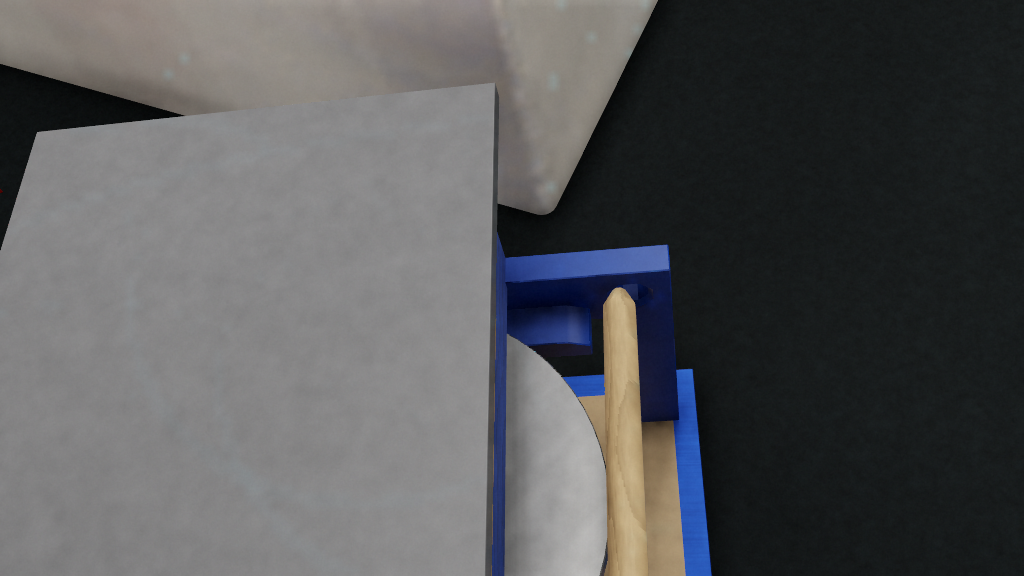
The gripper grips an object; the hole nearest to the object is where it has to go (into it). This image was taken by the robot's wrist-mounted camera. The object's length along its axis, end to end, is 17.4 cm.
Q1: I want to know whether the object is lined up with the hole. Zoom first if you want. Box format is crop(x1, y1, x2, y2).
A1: crop(520, 230, 690, 400)
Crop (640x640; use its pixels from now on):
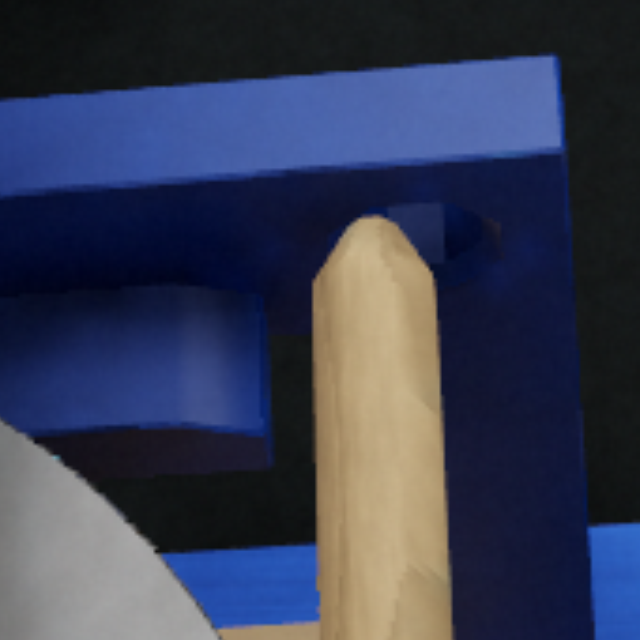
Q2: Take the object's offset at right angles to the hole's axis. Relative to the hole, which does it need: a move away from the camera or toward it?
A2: away
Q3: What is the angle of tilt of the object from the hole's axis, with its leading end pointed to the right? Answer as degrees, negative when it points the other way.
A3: 1
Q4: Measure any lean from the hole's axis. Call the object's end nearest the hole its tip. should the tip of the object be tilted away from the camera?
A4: no
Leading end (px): (372, 231)
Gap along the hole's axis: 2.6 mm
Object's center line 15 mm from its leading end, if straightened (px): (383, 429)
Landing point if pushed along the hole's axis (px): (370, 198)
